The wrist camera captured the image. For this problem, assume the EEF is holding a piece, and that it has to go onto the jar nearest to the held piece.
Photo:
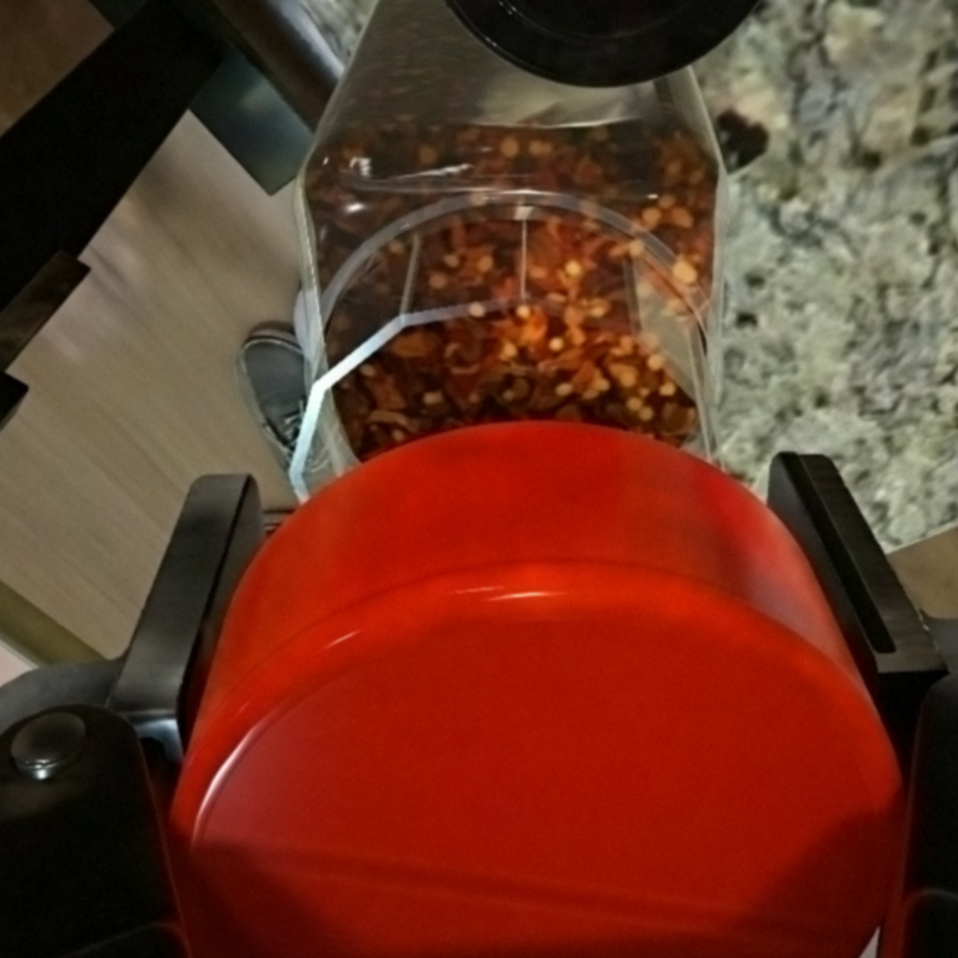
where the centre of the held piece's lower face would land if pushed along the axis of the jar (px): [529, 485]
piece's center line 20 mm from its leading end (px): [540, 868]
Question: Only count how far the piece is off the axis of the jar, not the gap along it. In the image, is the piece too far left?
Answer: No
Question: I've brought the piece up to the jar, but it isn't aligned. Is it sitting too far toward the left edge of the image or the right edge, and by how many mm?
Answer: The right edge, 2.3 mm
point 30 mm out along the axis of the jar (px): [502, 691]
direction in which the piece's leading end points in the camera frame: [-0.05, -0.44, 0.90]
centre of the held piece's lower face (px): [526, 690]
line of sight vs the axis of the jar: 39 degrees
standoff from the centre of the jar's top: 30.0 mm
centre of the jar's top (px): [509, 486]
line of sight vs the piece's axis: 41 degrees
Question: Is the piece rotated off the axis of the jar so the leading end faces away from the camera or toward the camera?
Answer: away
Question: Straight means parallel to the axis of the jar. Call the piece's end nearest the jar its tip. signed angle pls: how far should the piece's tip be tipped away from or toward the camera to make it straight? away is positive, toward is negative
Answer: -8°
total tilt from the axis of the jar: 9 degrees
